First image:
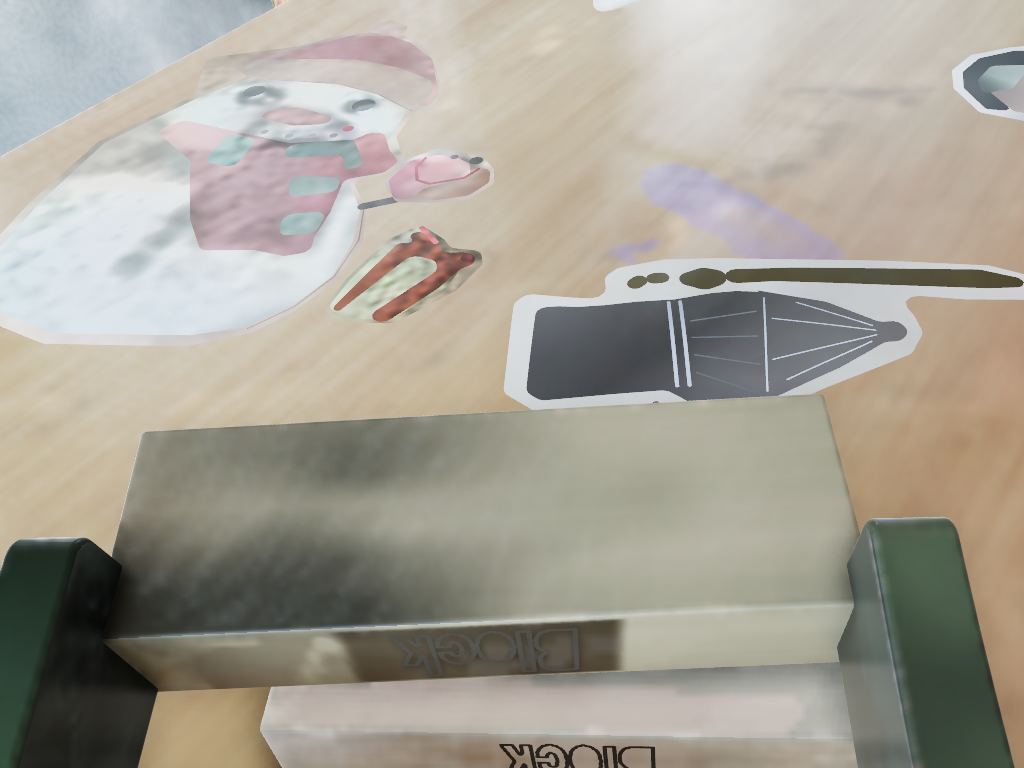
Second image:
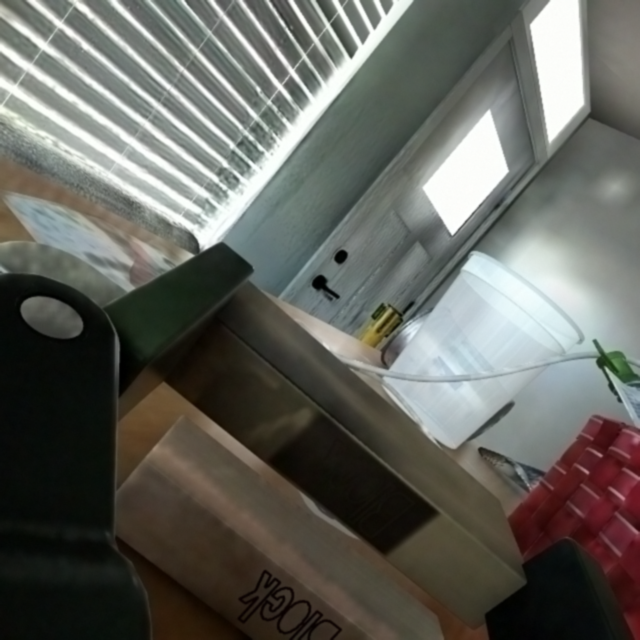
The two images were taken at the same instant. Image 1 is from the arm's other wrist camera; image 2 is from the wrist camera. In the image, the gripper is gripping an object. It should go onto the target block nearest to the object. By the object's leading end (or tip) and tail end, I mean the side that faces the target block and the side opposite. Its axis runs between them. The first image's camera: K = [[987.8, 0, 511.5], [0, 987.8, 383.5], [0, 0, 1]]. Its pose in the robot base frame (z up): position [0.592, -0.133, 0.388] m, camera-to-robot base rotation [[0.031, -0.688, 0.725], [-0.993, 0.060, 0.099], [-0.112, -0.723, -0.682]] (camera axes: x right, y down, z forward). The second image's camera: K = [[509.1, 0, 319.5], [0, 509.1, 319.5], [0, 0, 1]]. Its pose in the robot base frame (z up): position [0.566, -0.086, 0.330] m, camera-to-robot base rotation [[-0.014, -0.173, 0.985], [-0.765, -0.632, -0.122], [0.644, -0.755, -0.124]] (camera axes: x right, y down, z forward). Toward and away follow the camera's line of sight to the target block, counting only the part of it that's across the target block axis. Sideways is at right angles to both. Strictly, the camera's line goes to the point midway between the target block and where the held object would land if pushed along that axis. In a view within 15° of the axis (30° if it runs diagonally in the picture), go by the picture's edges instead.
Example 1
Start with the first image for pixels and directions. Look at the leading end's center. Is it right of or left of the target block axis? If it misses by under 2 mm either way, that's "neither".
Left
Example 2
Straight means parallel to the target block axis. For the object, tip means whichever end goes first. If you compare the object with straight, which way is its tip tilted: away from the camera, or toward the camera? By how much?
Away from the camera, 10 degrees
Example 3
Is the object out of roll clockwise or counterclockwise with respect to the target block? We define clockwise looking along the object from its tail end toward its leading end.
Counterclockwise
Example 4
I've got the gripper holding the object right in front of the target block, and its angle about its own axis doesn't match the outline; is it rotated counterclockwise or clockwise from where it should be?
It's rotated 5° counterclockwise from where it should be.
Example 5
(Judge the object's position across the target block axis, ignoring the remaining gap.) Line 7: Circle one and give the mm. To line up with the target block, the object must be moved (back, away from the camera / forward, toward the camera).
Forward, toward the camera, 1 mm
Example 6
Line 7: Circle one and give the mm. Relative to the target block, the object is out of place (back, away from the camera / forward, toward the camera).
Back, away from the camera, 1 mm
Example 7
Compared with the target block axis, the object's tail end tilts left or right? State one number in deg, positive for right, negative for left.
1
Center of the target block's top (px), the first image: (574, 641)
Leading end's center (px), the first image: (489, 573)
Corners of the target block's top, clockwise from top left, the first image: (302, 559), (873, 556), (916, 745), (254, 732)
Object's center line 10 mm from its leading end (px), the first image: (481, 531)
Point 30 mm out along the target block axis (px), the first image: (553, 481)
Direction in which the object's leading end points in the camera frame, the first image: [0.07, 0.60, 0.80]
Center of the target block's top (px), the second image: (312, 548)
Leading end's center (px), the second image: (328, 470)
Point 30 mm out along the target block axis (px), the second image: (411, 440)
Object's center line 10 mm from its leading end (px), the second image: (364, 438)
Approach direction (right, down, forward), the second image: [-0.64, 0.76, 0.12]
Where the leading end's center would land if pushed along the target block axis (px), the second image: (279, 524)
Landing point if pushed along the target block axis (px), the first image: (505, 645)
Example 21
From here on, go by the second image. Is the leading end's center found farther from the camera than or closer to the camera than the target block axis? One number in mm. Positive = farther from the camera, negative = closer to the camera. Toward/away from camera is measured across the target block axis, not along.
-3
